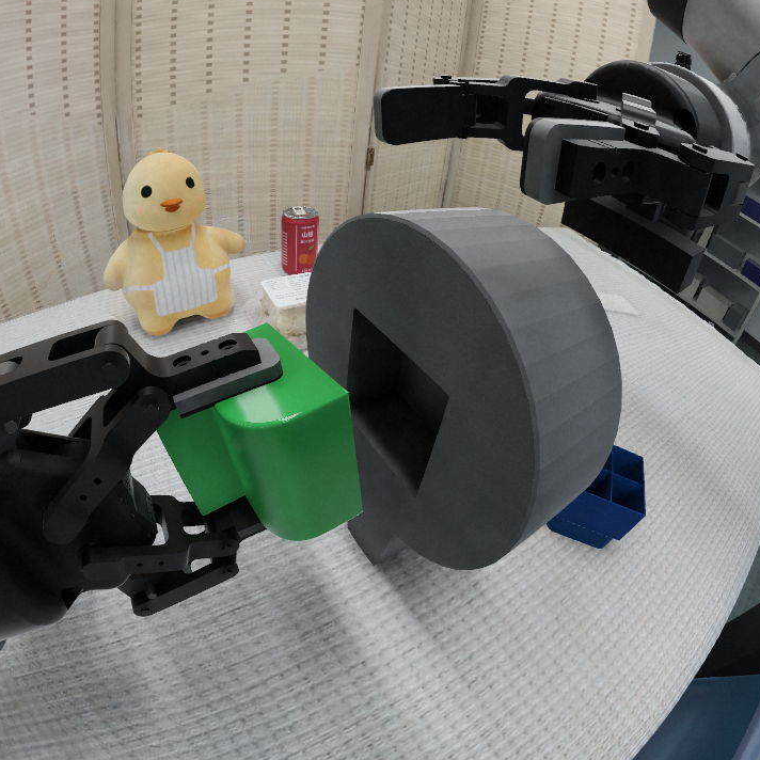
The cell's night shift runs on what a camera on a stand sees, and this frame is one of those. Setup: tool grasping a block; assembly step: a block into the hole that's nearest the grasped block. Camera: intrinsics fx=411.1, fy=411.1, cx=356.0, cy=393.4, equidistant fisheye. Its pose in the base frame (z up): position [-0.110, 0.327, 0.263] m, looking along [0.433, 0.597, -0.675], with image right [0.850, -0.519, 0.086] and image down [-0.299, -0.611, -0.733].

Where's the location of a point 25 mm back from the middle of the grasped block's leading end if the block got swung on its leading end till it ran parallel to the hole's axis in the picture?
[255, 437]

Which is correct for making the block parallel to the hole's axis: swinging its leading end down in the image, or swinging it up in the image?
down

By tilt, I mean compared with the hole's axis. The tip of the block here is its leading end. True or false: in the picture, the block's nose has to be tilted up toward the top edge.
False

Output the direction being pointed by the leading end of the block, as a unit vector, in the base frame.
[0.99, 0.06, 0.09]

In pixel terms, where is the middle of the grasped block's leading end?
[312, 416]

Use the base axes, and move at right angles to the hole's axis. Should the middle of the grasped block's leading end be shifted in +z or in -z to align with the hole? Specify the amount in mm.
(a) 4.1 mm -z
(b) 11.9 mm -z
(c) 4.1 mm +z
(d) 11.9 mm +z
a

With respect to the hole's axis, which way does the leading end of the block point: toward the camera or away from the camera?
toward

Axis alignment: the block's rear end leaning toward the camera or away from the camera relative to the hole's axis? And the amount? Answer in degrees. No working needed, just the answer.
2 degrees away

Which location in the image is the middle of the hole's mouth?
[385, 405]

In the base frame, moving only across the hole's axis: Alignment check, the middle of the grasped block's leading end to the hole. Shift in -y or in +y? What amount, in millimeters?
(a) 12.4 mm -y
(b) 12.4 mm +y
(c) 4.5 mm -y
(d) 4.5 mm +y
c

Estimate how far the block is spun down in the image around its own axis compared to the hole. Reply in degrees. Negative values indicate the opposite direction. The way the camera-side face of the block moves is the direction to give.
-9

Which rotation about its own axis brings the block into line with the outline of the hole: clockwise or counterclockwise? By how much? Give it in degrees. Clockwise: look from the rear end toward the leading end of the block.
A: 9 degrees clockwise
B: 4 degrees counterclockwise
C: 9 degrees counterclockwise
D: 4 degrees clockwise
A

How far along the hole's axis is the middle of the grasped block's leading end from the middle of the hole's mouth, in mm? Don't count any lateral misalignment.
33.7 mm

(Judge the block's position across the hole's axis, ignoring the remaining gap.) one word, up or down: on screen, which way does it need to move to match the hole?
down

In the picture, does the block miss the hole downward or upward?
It misses upward in the picture.

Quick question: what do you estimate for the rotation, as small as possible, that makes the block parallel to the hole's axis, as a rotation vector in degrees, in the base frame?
[0, 5, -3]

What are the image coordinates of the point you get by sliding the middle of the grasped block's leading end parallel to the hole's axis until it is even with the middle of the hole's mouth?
[381, 392]
